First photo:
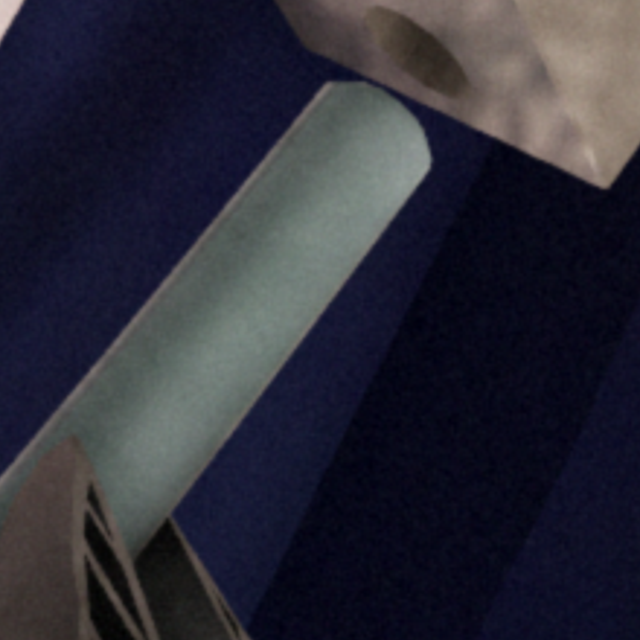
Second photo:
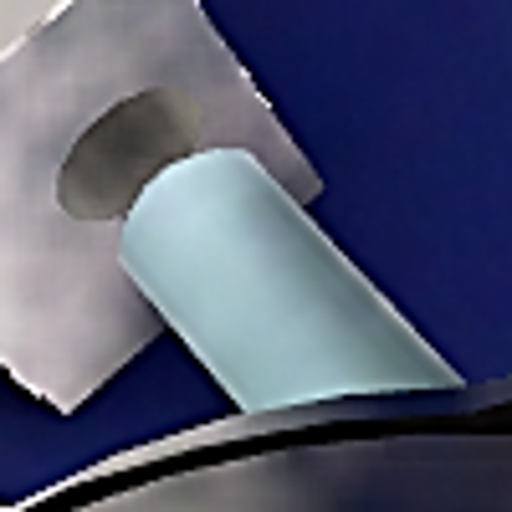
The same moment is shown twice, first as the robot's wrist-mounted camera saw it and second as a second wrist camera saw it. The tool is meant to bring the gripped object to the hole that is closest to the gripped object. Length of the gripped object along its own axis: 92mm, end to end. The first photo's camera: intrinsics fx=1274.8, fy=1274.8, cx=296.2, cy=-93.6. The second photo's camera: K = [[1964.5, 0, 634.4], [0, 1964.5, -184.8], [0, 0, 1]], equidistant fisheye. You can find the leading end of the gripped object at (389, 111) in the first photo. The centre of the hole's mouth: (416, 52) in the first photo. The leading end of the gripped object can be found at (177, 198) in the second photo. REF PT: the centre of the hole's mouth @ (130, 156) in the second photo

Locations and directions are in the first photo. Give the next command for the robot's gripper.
Shift the gripped object 0.002 m left and 0.001 m away from the camera. Then slide it straight in.
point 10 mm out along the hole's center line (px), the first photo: (372, 105)
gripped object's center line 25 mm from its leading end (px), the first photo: (274, 256)
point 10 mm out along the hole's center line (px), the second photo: (183, 216)
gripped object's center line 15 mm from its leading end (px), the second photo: (259, 294)
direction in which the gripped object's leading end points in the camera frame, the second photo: [-0.66, -0.53, 0.53]
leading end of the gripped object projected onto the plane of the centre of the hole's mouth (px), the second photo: (128, 141)
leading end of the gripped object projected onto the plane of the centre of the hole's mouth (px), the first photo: (430, 61)
